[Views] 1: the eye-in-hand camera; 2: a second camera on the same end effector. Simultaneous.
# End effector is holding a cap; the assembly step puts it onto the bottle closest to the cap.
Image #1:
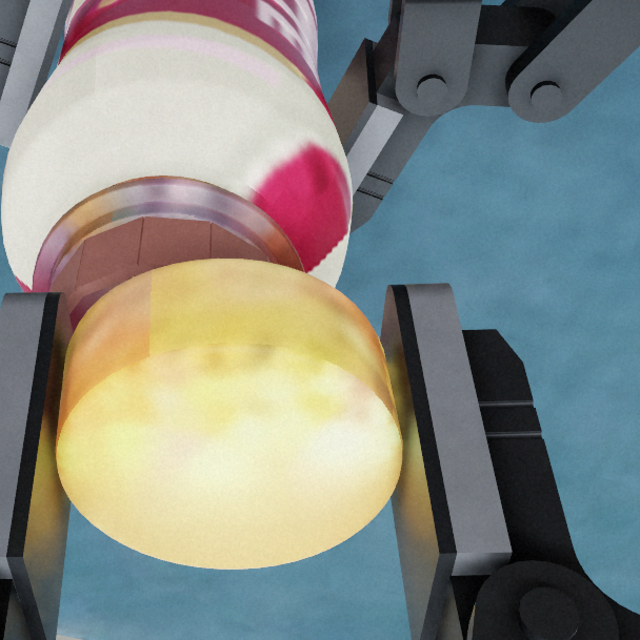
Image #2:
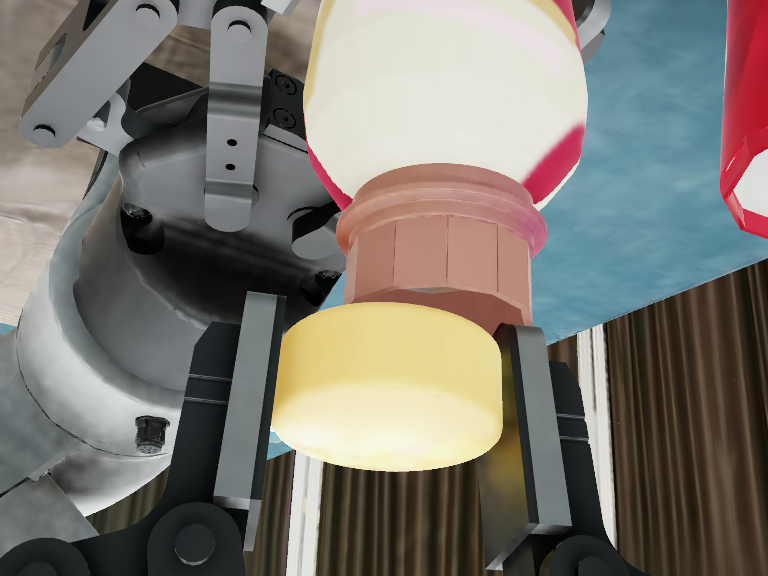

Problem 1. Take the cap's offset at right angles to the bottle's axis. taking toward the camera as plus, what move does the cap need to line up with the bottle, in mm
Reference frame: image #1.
-3.7 mm
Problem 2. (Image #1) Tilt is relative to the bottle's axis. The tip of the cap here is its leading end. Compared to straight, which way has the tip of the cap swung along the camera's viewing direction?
Toward the camera
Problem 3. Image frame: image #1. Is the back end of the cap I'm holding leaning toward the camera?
No.
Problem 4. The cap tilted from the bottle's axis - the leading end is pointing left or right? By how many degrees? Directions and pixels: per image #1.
0°
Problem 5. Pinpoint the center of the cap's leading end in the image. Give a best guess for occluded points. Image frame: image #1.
(222, 372)
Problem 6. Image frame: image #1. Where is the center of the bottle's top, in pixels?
(166, 374)
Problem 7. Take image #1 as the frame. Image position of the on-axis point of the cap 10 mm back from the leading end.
(223, 433)
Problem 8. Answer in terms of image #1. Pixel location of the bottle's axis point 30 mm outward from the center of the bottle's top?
(157, 545)
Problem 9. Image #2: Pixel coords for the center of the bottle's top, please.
(437, 322)
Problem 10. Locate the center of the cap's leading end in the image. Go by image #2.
(391, 348)
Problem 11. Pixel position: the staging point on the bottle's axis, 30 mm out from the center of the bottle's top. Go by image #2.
(430, 497)
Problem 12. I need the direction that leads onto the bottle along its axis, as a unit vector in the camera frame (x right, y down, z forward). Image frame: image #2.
[0.06, -0.91, 0.40]
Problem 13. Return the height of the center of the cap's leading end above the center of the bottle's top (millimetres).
4.5 mm
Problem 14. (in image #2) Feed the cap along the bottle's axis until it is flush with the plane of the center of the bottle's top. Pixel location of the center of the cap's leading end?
(393, 324)
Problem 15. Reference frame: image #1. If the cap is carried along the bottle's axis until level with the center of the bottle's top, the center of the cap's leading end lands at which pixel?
(222, 351)
